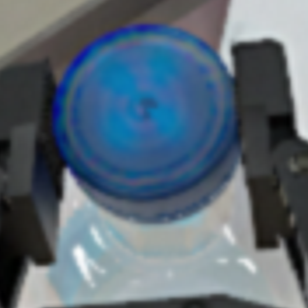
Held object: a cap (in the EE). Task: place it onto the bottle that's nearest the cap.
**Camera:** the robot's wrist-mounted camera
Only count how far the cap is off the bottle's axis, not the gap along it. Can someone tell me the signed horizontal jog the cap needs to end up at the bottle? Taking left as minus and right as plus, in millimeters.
+1.2 mm
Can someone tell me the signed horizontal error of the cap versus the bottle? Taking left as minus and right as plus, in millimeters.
-1.2 mm
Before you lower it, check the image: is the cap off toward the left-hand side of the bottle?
Yes
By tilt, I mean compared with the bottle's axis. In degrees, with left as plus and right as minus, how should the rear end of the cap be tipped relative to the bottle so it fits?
-5°
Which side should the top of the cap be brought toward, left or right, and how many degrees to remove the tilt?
Right, 5°
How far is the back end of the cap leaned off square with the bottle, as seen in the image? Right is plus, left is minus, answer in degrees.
-5°
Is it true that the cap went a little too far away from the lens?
Yes
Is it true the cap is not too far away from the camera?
No
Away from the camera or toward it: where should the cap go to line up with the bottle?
Toward it
